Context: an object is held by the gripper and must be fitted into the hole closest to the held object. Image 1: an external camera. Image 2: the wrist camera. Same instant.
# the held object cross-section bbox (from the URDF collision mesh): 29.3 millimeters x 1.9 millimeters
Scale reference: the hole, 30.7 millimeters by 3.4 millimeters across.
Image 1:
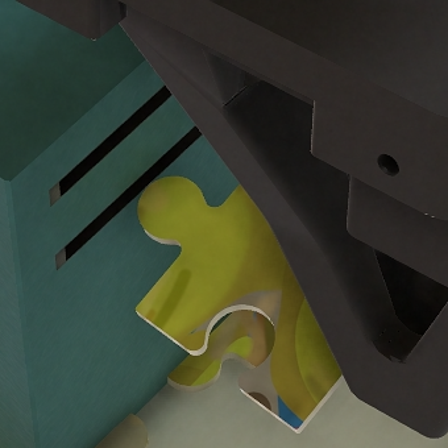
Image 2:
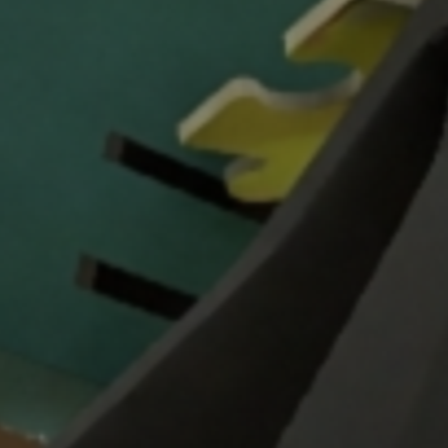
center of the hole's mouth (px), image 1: (139, 185)
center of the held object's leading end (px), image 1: (146, 191)
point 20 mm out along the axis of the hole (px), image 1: (248, 262)
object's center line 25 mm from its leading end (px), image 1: (283, 290)
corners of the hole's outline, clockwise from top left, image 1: (64, 247), (210, 111), (210, 126), (66, 261)
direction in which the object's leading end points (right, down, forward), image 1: [-0.76, -0.55, 0.36]
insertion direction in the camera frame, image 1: [-0.76, -0.54, 0.36]
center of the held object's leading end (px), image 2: (246, 192)
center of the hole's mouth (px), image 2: (241, 201)
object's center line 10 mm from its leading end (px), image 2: (296, 156)
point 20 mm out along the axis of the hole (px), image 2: (346, 128)
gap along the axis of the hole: 1.2 mm
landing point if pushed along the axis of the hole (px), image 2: (241, 196)
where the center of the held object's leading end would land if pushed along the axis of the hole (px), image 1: (140, 187)
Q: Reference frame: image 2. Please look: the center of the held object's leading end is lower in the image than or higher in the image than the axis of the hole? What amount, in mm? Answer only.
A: higher, 0.5 mm
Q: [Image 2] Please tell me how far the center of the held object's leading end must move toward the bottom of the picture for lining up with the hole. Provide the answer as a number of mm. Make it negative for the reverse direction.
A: 0.5
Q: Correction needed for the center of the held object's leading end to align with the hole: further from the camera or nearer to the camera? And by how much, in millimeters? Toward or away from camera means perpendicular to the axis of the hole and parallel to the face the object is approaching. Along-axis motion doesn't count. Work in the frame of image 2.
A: nearer, 0.4 mm
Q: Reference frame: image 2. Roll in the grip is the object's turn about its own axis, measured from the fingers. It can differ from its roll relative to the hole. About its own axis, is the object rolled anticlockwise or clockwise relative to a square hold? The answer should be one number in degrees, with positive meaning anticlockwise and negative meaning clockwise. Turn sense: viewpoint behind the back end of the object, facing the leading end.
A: 25
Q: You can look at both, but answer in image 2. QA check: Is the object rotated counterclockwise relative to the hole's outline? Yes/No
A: Yes
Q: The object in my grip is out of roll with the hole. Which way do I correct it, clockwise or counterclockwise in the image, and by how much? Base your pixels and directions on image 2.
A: Clockwise, by 16°.
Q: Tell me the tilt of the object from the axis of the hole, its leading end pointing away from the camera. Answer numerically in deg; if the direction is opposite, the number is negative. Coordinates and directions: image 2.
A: -1
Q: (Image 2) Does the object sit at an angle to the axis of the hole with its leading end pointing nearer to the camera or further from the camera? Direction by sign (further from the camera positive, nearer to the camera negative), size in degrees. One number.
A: -1
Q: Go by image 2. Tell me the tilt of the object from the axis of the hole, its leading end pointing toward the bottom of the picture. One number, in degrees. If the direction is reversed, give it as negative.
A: 0
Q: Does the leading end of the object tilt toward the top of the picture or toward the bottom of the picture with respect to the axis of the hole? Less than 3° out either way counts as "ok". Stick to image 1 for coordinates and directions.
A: ok
